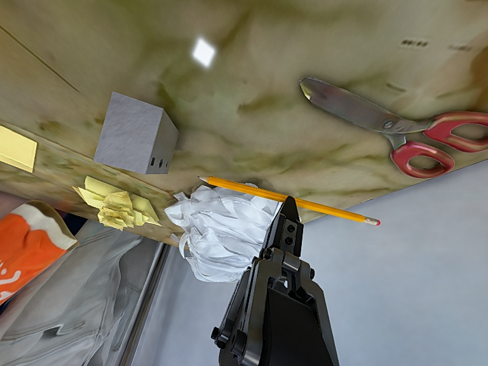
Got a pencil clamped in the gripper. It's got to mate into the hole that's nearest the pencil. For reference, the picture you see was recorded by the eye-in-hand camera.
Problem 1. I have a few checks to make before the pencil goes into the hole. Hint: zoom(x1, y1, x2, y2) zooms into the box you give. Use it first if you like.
zoom(140, 140, 240, 240)
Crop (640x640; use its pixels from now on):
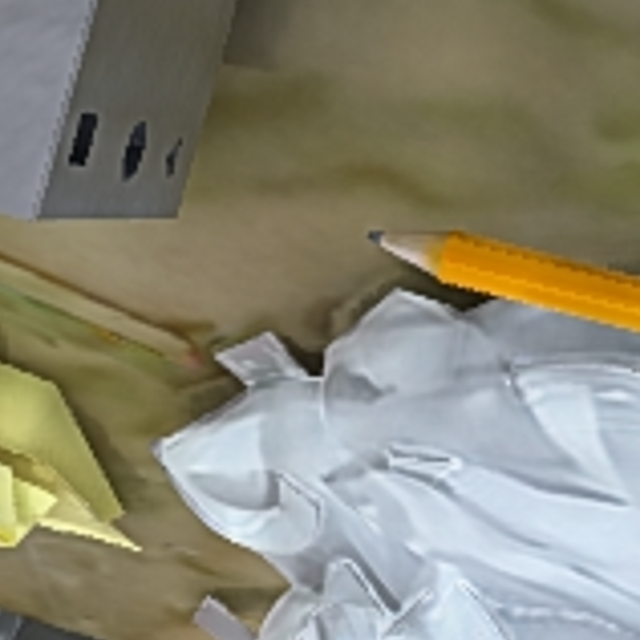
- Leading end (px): (368, 235)
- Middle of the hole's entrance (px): (134, 150)
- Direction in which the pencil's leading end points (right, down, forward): [-0.96, -0.25, -0.10]
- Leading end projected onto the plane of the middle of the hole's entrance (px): (128, 171)
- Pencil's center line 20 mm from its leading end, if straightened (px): (503, 271)
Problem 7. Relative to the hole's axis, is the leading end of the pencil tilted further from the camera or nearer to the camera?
Further
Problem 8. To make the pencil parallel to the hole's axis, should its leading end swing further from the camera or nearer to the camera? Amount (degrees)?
Nearer, 7°
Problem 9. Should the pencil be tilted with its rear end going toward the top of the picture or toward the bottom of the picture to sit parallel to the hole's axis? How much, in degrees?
Down, 1°
